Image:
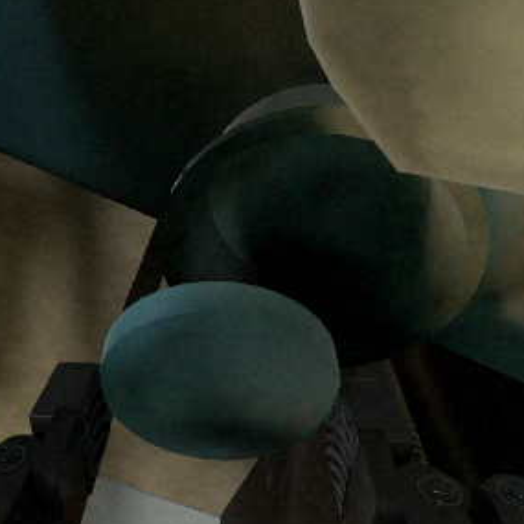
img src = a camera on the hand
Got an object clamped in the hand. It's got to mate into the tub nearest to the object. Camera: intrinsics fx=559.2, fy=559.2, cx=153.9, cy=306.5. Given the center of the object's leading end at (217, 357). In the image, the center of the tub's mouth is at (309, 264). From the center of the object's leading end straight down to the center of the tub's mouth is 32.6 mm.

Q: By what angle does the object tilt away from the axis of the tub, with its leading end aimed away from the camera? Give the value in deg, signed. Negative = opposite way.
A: -2
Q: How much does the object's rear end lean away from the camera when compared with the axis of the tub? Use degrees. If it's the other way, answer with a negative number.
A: 2
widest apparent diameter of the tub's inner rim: 292 px
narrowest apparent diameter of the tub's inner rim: 225 px
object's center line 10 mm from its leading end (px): (216, 399)
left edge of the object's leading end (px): (109, 351)
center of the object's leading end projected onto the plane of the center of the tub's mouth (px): (239, 256)
